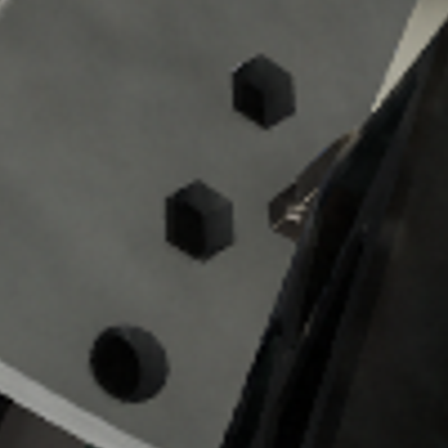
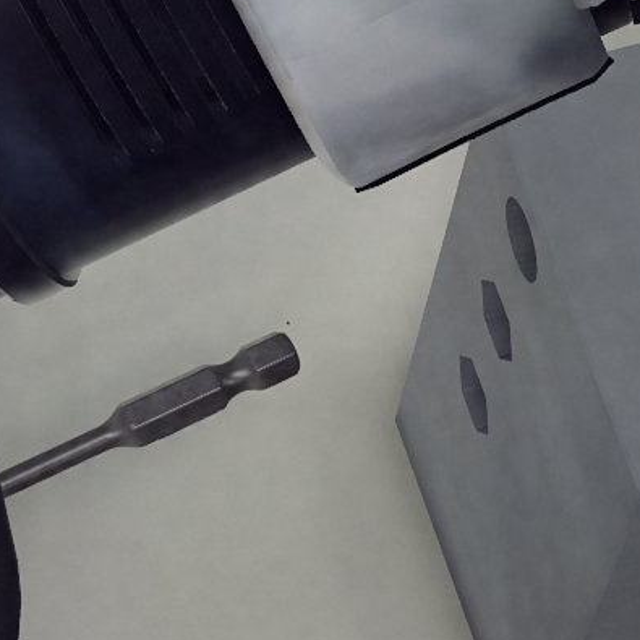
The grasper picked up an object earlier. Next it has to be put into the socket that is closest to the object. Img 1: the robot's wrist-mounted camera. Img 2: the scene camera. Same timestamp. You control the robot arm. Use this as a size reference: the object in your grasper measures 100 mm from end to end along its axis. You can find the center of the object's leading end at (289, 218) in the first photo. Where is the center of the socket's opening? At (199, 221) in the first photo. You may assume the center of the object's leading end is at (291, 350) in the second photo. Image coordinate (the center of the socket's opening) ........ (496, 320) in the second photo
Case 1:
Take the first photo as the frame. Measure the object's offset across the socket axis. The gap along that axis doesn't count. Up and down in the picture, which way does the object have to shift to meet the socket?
Up
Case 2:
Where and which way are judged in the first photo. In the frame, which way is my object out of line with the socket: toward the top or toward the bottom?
bottom
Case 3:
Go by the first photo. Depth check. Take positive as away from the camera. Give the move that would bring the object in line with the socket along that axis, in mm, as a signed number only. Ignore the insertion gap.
+2
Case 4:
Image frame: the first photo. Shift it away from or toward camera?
Away
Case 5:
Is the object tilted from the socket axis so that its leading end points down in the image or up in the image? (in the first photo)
down
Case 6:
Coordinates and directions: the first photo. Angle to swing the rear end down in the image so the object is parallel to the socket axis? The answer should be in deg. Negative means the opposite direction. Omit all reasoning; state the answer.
9
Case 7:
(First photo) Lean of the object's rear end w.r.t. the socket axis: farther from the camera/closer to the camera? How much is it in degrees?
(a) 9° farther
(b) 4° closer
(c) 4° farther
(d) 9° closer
b
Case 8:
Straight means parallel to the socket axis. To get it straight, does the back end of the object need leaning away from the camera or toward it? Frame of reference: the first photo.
Away from the camera
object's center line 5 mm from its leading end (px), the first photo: (302, 207)
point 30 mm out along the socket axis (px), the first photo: (289, 184)
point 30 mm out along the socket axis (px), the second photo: (294, 374)
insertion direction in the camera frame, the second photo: [0.95, -0.25, 0.19]
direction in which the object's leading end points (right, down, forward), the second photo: [0.89, -0.41, 0.21]
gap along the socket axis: 30 mm
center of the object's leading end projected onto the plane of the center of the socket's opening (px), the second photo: (496, 295)
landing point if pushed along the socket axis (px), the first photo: (197, 251)
